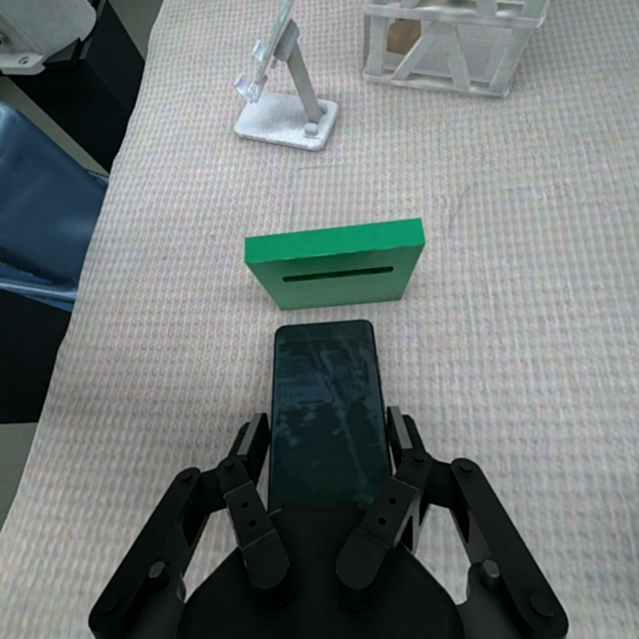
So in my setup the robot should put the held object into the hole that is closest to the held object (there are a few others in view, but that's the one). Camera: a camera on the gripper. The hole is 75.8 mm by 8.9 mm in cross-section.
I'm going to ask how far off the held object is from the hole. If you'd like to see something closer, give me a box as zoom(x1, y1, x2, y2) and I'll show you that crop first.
zoom(160, 150, 550, 540)
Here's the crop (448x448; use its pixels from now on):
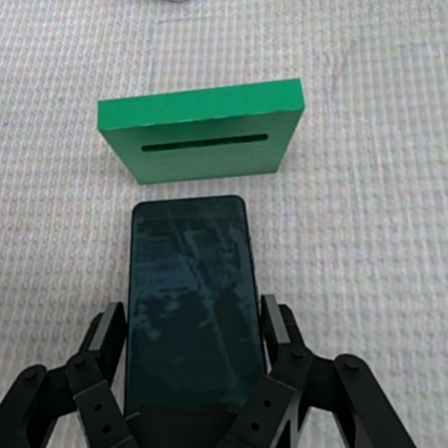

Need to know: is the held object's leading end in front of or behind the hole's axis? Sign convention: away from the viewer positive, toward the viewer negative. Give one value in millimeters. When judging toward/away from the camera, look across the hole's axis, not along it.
+31

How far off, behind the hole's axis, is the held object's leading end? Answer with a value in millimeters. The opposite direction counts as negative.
+31
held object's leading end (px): (187, 198)

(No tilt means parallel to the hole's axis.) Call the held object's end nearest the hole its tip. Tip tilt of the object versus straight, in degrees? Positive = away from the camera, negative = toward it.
+10°

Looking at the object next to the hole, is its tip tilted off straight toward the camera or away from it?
Its tip is tilted off away from the camera.
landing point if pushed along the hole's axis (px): (185, 164)
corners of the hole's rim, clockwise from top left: (139, 146), (268, 133), (267, 140), (143, 152)

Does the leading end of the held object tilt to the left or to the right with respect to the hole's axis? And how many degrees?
1 degree right
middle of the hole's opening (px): (203, 143)
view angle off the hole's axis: 64 degrees
